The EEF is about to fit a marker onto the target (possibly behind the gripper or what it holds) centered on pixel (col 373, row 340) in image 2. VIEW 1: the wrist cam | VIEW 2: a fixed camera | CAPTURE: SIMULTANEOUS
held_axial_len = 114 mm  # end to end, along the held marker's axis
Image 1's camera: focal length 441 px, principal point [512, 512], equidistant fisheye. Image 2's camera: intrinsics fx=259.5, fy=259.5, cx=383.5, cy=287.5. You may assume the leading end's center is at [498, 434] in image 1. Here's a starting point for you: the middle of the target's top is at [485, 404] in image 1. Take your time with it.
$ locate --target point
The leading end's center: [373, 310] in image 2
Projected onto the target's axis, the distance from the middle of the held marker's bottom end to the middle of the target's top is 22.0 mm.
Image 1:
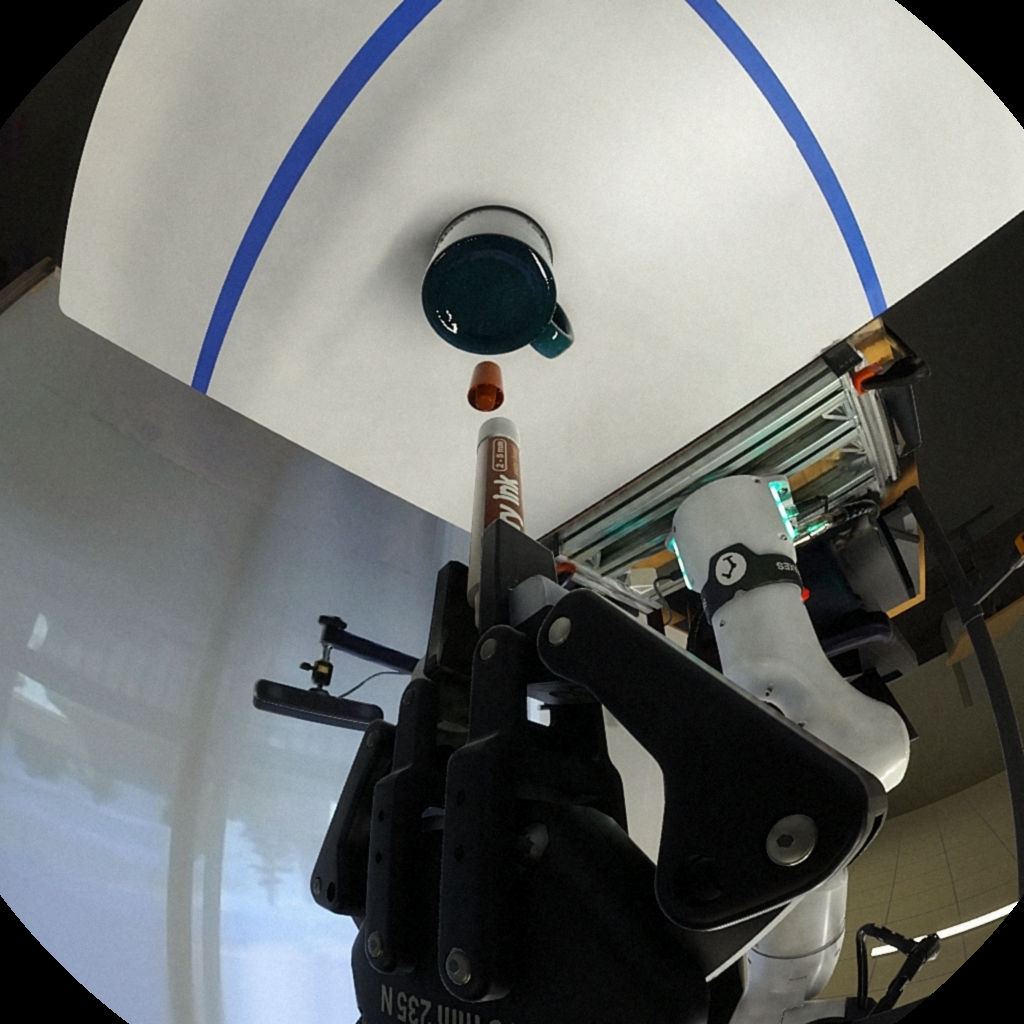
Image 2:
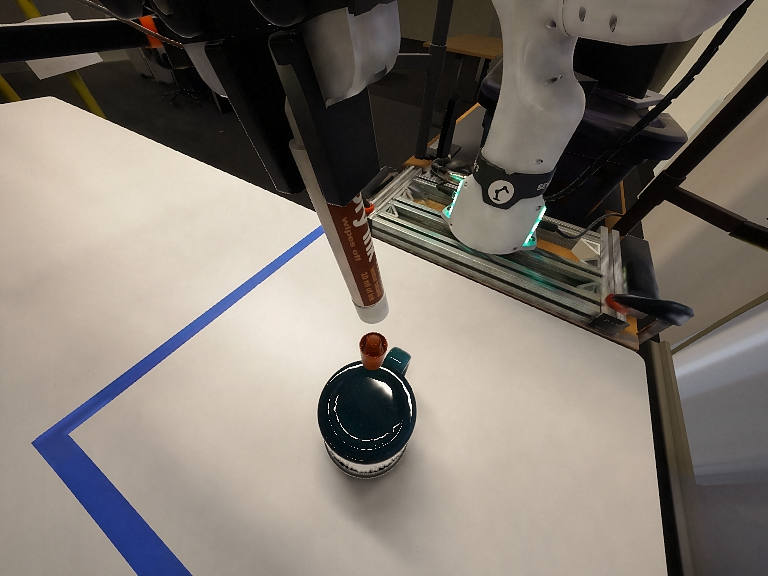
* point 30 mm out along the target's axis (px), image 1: [482, 447]
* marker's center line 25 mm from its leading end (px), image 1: [498, 465]
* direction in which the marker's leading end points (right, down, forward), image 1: [-0.02, -0.62, 0.78]
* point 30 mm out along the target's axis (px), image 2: [376, 312]
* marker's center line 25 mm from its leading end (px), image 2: [364, 282]
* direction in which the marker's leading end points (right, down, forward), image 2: [0.15, 0.62, 0.77]
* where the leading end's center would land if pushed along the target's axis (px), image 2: [372, 330]
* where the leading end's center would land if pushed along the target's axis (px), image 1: [499, 404]

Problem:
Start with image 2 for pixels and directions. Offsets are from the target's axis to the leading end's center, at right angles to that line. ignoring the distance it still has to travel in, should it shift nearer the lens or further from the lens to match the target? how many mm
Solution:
nearer the lens, 7 mm

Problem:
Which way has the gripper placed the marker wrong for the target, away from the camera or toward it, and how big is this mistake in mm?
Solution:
Away from the camera, 7 mm.

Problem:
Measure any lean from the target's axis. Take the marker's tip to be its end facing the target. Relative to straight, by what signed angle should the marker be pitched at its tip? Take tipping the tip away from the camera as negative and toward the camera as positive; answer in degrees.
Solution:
+2°

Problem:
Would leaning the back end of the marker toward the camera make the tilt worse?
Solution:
Yes

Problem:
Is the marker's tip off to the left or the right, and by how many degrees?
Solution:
The right, 13°

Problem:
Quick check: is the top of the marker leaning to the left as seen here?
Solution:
Yes.
